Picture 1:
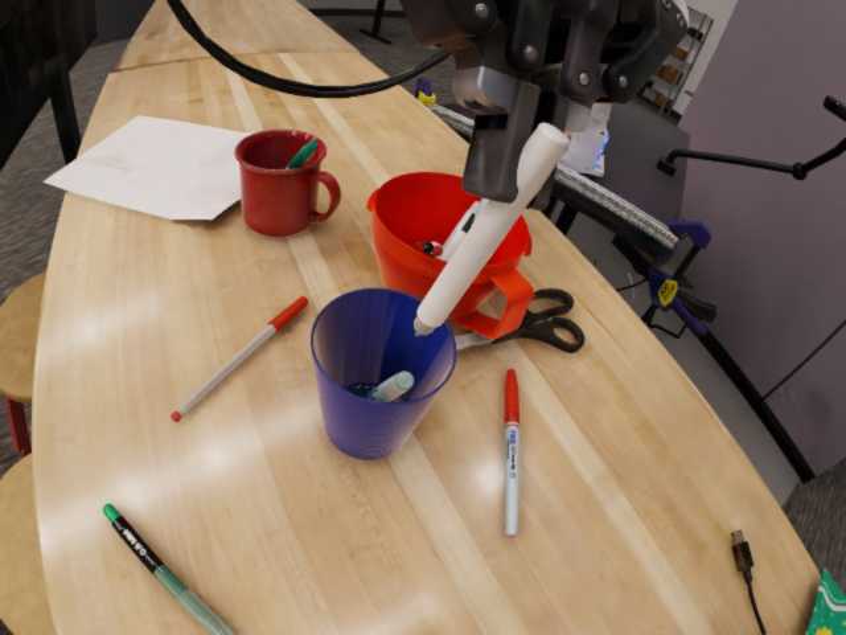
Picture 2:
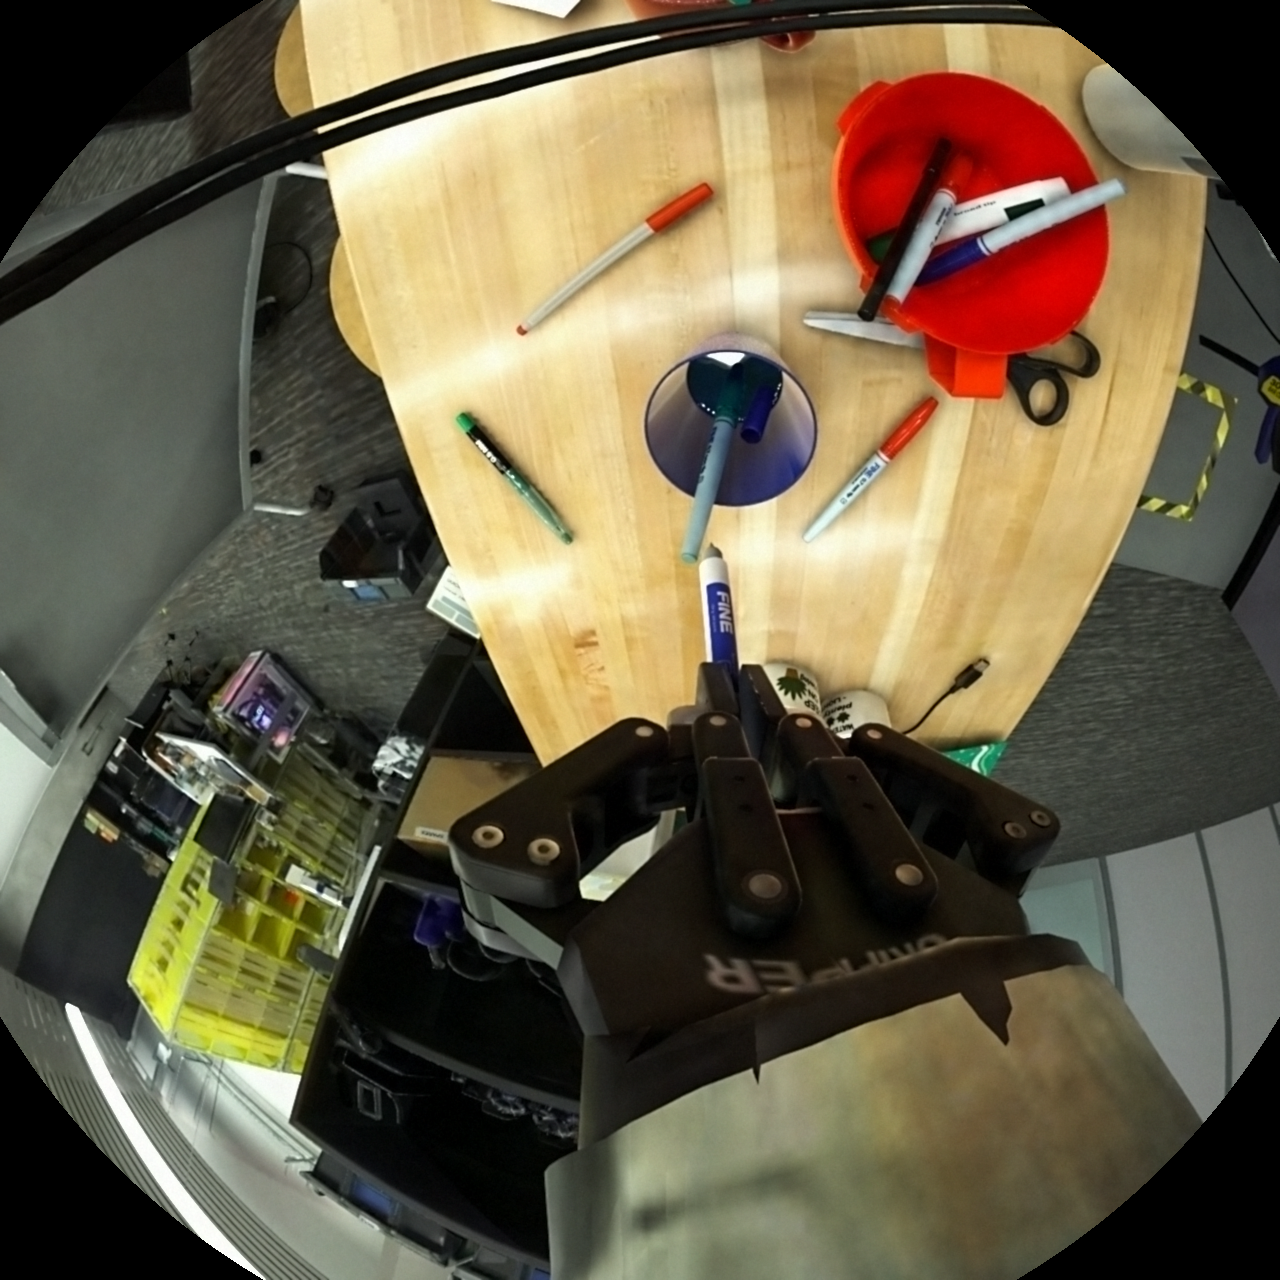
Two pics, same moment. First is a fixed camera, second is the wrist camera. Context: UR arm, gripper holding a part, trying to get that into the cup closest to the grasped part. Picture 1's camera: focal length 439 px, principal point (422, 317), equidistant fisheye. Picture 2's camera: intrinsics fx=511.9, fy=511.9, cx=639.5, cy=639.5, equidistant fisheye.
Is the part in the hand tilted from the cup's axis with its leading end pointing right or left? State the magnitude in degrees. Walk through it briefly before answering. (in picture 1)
Leading end at (416, 336)
50 mm back along its center line: (470, 256)
If it were straight, that would be at (445, 245)
The difference has a component of 27.2 px right
At about 2.87 px/mm, that's 27.2 / 2.87 = 9.5 mm
Its tail end leans asin(9.5 / 50) = 11° that way, so its leading end points left
Answer: 11 degrees left
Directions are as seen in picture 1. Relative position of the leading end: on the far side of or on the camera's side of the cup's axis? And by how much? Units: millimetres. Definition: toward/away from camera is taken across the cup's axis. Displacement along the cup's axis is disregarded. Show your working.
Picture 1: leading end at (416, 336), cup at (385, 340)
Picture 2: leading end at (711, 542), cup at (730, 433)
Let g be the gap along the axis, d the offset away from picture 1's camera, and s the offset to the right in picture 1
s ≈ 13.9 mm
In picture 1 it looks 4.9 mm out along the axis: 0.64 g + 0.77 d - 0.04 s = 4.9
In picture 2 it looks 47.5 mm out along the axis: 0.39 g - 0.78 d + 0.49 s = 47.5
Solving: g = 44.5 mm, d = -29.9 mm
Answer: 29.9 mm to the camera's side
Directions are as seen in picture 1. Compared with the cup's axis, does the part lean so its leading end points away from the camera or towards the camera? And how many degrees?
1 degree away
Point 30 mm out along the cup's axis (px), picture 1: (393, 303)
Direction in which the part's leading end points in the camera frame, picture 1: [-0.39, 0.58, 0.72]
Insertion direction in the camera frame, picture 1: [-0.21, 0.66, 0.72]
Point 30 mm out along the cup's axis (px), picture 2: (728, 460)
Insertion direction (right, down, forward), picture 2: [0.18, -0.71, 0.68]
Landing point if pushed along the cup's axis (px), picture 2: (717, 492)
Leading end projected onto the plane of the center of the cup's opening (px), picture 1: (398, 391)
